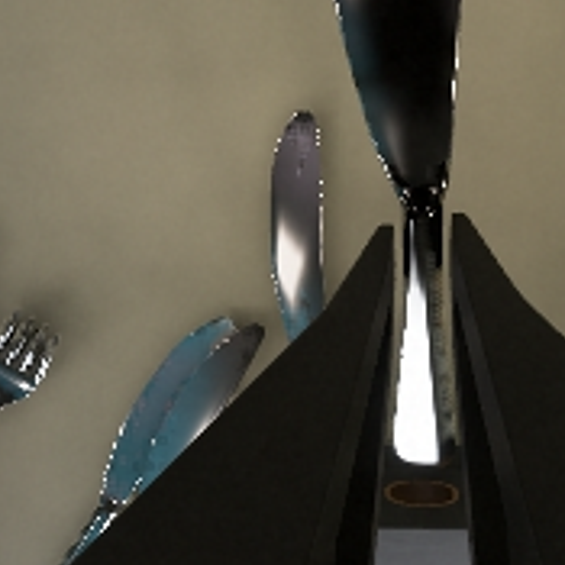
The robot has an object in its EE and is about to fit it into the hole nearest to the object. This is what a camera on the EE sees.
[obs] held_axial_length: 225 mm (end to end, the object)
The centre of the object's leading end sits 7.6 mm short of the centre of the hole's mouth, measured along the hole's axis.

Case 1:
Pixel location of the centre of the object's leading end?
(423, 464)
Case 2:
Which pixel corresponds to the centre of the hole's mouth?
(421, 493)
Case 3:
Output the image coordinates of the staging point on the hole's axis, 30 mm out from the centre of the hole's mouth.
(419, 449)
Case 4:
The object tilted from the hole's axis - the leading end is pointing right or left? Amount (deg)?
1 degree left
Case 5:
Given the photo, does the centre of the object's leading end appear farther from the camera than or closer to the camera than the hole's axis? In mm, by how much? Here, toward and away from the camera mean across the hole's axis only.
4.4 mm farther
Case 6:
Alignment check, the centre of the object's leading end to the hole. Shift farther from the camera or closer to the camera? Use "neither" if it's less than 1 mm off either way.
Closer
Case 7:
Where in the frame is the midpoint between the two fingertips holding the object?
(422, 241)
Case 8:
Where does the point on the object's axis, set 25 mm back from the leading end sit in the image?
(423, 425)
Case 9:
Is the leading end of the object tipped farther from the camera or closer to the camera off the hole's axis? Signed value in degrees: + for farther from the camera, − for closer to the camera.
0
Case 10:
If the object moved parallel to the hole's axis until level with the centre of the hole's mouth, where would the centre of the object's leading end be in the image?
(423, 475)
